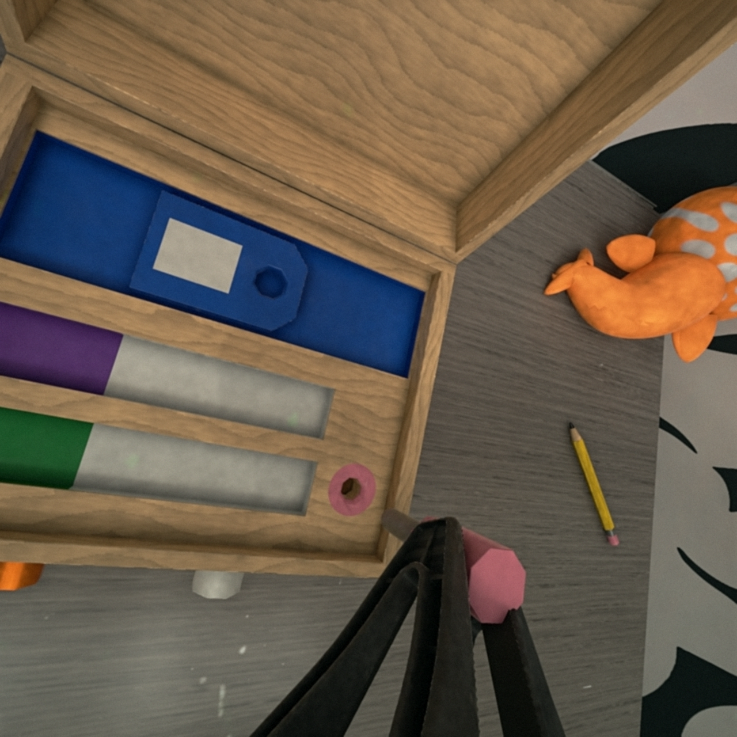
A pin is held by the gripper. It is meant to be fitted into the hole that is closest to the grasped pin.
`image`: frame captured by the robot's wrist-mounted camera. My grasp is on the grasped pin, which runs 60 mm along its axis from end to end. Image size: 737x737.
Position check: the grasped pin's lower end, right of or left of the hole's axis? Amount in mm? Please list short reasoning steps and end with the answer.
Leading end at [386, 517], hole at [352, 489]
Gap along the axis ≈ 26.1 mm
Pushed straight in, it lands at [358, 498]
Its miss has a component of 6.2 px right
Scale that way ≈ 2.16 px/mm
Offset = 6.2 / 2.16 = 2.9 mm
Answer: right, 2.9 mm

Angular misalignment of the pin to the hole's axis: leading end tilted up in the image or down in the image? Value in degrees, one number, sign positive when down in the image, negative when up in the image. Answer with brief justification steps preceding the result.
Leading end at [386, 517]
50 mm back along its center line: [470, 568]
If it were straight, that would be at [482, 580]
The difference has a component of 14.9 px up in the image
At about 4.26 px/mm, that's 14.9 / 4.26 = 3.5 mm
Its back end leans asin(3.5 / 50) = 4° that way, so its leading end points down in the image
Answer: 4

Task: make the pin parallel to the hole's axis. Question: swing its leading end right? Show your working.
Leading end at [386, 517]
50 mm back along its center line: [470, 568]
If it were straight, that would be at [482, 580]
The difference has a component of 11.7 px left
At about 3.35 px/mm, that's 11.7 / 3.35 = 3.5 mm
Its back end leans asin(3.5 / 50) = 4° that way, so its leading end points right
Answer: no

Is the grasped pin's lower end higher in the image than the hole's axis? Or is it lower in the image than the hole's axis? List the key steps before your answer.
Leading end at [386, 517], hole at [352, 489]
Gap along the axis ≈ 26.1 mm
Pushed straight in, it lands at [358, 498]
Its miss has a component of 9.4 px down in the image
Scale that way ≈ 2.37 px/mm
Offset = 9.4 / 2.37 = 4.0 mm
Answer: lower

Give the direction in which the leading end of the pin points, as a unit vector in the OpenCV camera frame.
[-0.35, 0.13, 0.93]
